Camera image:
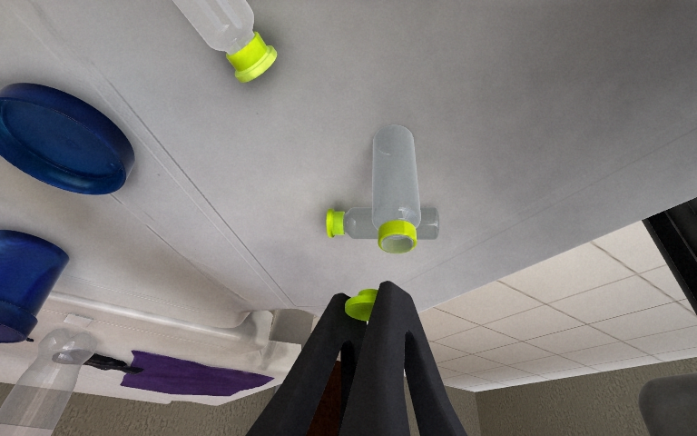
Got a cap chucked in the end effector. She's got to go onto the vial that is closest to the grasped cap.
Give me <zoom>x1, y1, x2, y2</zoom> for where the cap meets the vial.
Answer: <zoom>290, 180, 460, 350</zoom>
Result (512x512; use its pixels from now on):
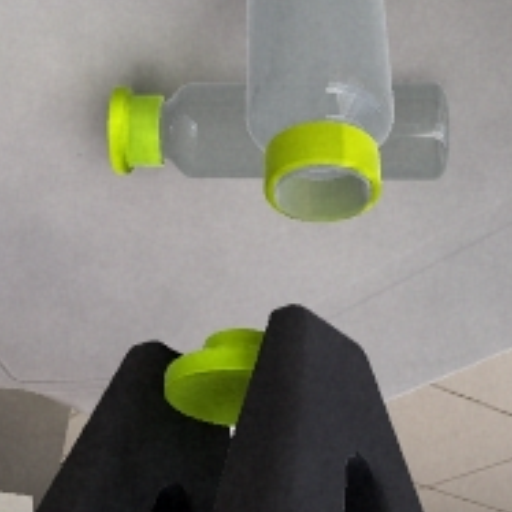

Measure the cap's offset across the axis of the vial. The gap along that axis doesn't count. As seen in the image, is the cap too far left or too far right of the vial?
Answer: Too far left

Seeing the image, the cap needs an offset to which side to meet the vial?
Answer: The right

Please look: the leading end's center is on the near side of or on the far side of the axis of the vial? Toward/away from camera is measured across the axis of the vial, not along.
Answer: far side

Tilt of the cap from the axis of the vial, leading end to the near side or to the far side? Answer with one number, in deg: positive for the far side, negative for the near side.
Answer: -1
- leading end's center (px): x=246, y=345
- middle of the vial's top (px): x=322, y=193
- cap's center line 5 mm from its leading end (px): x=245, y=387
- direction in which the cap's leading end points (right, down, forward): [0.08, -0.81, 0.59]
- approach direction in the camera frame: [0.06, -0.80, 0.60]
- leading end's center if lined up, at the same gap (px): x=327, y=337
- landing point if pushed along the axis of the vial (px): x=249, y=203
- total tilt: 1 degree
